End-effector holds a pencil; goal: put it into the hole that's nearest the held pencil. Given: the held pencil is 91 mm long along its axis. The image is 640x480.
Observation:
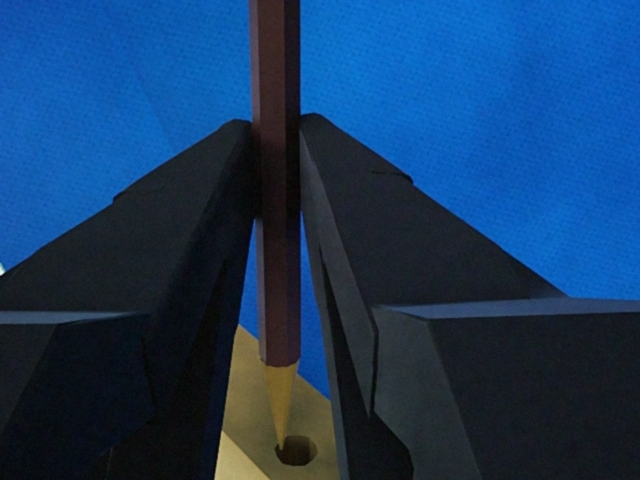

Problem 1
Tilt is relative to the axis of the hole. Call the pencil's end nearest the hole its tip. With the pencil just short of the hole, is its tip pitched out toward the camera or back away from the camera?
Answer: Out toward the camera
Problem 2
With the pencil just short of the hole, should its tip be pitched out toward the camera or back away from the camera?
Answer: Back away from the camera
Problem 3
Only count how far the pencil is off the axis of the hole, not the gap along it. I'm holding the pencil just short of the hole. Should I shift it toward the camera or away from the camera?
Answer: I should shift it away from the camera.
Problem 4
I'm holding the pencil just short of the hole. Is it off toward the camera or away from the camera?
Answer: It's off toward the camera.
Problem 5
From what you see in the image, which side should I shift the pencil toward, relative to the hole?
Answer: The right
